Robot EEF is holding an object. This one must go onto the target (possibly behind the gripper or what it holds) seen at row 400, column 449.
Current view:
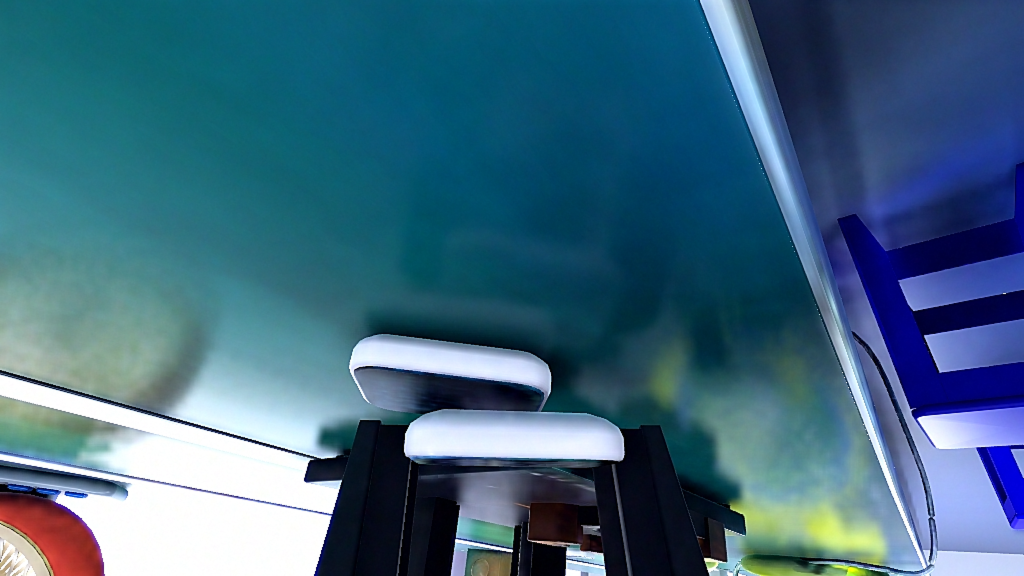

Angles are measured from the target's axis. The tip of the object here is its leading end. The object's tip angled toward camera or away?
toward
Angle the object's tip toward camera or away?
away
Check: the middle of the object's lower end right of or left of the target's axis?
right
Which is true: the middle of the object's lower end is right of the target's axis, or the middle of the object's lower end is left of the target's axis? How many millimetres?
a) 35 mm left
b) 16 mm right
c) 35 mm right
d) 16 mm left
b
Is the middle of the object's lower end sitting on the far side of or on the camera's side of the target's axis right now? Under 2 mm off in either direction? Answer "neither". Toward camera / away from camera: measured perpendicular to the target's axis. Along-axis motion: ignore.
camera's side
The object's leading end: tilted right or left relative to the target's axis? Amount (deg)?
5° left
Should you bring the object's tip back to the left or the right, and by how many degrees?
The right, 5°
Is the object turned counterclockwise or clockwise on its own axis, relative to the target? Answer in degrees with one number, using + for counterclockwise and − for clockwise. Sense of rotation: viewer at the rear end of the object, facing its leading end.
-1
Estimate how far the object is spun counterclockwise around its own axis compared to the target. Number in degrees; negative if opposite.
-1
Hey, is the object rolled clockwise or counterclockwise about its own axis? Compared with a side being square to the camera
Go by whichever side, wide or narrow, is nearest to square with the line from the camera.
clockwise
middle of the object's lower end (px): (511, 417)
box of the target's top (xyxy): [349, 366, 548, 425]
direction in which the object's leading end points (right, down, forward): [0.02, -0.93, 0.36]
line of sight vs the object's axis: 83°
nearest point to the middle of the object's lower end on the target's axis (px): (447, 415)
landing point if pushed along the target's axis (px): (512, 401)
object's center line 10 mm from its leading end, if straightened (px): (507, 459)
